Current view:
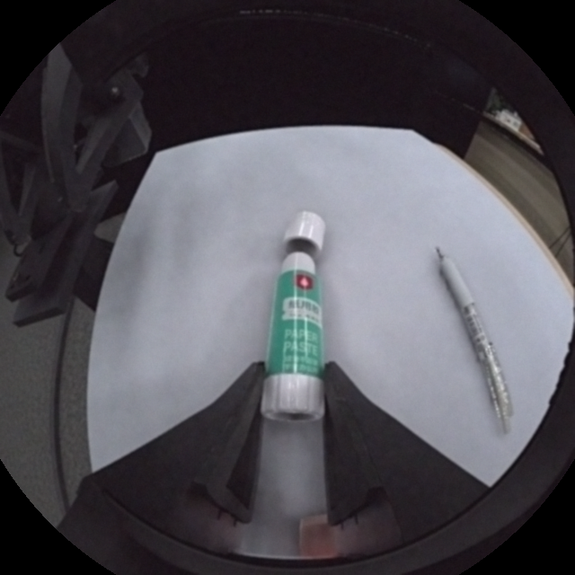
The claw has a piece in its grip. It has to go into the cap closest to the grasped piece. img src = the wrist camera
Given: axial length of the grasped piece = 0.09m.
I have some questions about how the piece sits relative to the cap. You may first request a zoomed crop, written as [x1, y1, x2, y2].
[190, 200, 380, 390]
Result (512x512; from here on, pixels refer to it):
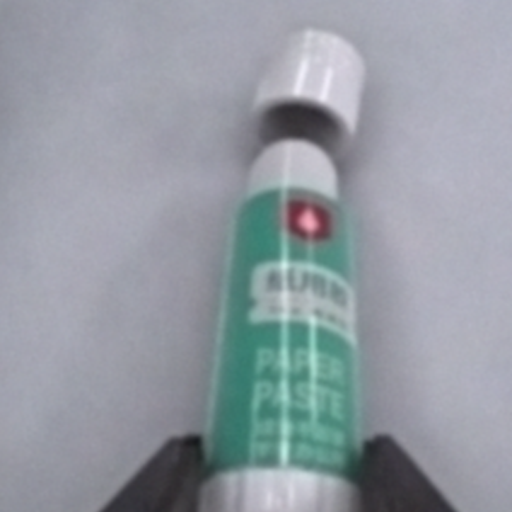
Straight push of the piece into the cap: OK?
No. Swing the piece's tail end 8 degrees left and 11 degrees farther from the camera, pivoting on its leading end. Shift the piece 1 mm left and 1 mm closer to the camera. Then push it straight in.
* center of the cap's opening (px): [299, 134]
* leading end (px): [293, 169]
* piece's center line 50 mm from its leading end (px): [286, 358]
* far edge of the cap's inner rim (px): [293, 161]
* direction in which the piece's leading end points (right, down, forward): [0.06, -0.73, 0.68]
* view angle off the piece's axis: 41 degrees
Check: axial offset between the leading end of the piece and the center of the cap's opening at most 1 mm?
no
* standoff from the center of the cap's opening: 10 mm
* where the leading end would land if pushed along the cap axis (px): [301, 137]
